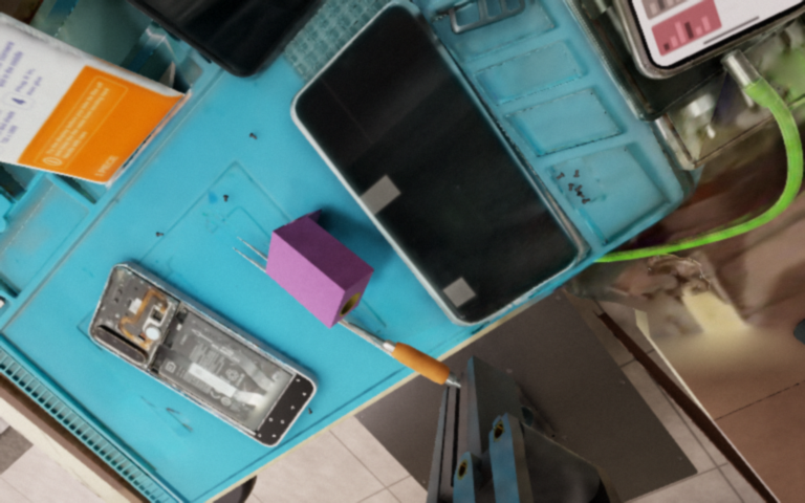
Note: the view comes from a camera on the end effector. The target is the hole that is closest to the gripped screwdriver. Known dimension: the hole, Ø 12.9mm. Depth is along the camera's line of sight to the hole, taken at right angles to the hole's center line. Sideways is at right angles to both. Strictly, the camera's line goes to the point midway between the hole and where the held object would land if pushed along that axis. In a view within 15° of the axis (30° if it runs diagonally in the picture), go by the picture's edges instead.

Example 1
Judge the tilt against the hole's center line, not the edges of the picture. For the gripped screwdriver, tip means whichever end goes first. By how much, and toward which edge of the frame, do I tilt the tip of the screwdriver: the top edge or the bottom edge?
11° toward the top edge
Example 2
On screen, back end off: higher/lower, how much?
Higher, 11°
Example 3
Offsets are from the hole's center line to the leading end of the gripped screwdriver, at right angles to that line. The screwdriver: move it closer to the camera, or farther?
Farther
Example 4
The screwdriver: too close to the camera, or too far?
Too close
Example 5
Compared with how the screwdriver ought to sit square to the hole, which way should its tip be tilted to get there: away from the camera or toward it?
Away from the camera
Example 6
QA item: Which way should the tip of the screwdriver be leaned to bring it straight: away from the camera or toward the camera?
The tip should be leaned 13° away from the camera.
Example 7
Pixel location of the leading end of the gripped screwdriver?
[347, 322]
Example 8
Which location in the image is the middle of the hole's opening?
[350, 304]
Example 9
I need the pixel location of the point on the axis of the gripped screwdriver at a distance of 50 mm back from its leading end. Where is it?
[439, 372]
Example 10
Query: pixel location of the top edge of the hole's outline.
[358, 294]
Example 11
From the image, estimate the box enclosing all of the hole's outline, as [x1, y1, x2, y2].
[341, 294, 358, 314]
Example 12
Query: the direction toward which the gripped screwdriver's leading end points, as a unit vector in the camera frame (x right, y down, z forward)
[-0.87, -0.49, -0.04]
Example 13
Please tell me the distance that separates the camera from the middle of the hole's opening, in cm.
17.5 cm
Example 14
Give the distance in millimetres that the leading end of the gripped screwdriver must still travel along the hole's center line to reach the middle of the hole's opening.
6.9 mm
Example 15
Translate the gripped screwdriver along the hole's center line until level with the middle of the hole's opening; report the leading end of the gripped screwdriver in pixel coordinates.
[337, 313]
